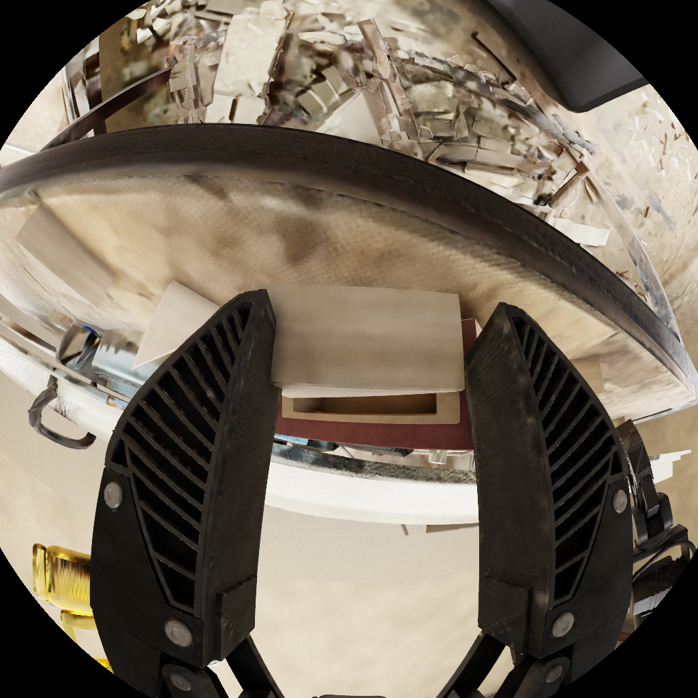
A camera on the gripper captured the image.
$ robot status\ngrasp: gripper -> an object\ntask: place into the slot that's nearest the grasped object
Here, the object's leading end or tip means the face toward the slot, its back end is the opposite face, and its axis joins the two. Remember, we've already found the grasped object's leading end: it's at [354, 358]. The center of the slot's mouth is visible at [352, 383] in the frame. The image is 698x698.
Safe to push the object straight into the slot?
Not yet. Swing the object's back end 9° nearer to the camera, pivoting on its leading end. Move the object 9.0 mm toward the bottom of the picture and 18.3 mm further from the camera. Then guide it straight in.
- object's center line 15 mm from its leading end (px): [316, 348]
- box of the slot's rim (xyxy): [293, 341, 436, 415]
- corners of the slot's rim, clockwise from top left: [294, 359], [434, 341], [436, 415], [293, 412]
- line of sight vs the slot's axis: 35°
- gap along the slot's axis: 27.9 mm
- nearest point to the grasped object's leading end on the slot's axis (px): [307, 377]
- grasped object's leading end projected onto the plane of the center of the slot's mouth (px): [394, 368]
